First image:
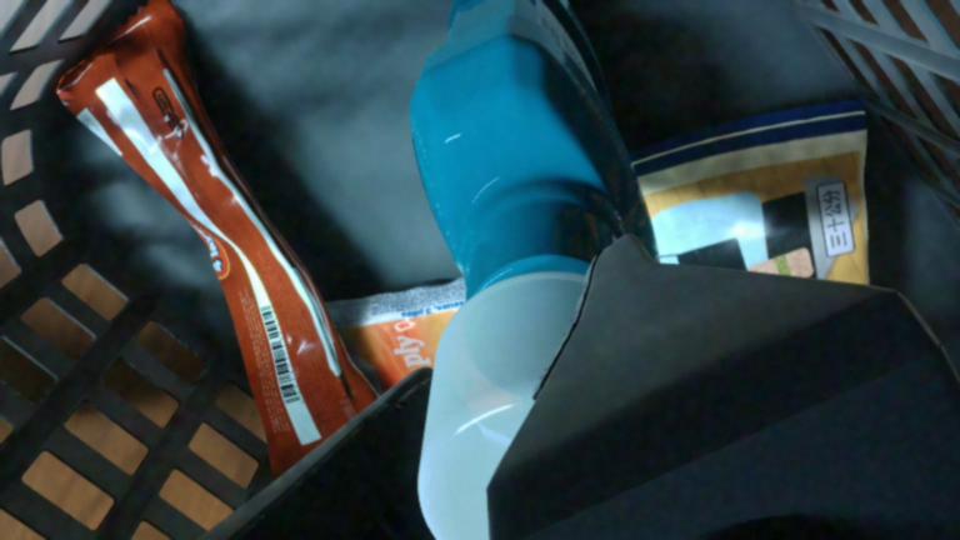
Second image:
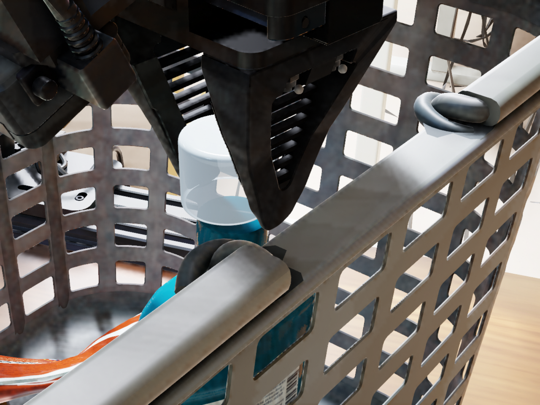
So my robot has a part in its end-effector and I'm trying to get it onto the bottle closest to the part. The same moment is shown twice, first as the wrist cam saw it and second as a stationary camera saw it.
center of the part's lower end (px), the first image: [548, 366]
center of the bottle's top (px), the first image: [548, 335]
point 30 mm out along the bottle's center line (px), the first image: [554, 470]
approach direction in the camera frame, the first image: [0.05, -0.46, 0.89]
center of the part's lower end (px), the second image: [227, 200]
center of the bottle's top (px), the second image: [233, 212]
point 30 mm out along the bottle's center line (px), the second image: [236, 138]
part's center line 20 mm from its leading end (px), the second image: [226, 152]
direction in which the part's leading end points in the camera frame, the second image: [-0.01, 0.84, 0.54]
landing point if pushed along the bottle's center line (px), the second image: [226, 212]
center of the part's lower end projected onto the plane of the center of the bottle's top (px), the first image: [547, 348]
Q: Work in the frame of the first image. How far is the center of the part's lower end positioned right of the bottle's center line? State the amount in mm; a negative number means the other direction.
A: 0
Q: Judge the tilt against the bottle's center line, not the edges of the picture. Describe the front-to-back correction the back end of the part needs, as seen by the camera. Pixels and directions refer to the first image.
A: Leaning toward the camera
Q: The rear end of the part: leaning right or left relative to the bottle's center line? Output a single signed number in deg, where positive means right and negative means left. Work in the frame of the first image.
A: 1
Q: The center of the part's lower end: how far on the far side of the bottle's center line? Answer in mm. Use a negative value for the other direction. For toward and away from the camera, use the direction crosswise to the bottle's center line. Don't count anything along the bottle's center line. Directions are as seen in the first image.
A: 2
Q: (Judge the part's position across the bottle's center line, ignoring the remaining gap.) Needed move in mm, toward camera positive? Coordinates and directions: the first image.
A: 2 mm
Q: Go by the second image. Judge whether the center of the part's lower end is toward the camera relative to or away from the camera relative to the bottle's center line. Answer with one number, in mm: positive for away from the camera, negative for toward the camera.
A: 0
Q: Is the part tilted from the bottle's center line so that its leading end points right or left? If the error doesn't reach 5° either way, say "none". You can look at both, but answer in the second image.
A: none
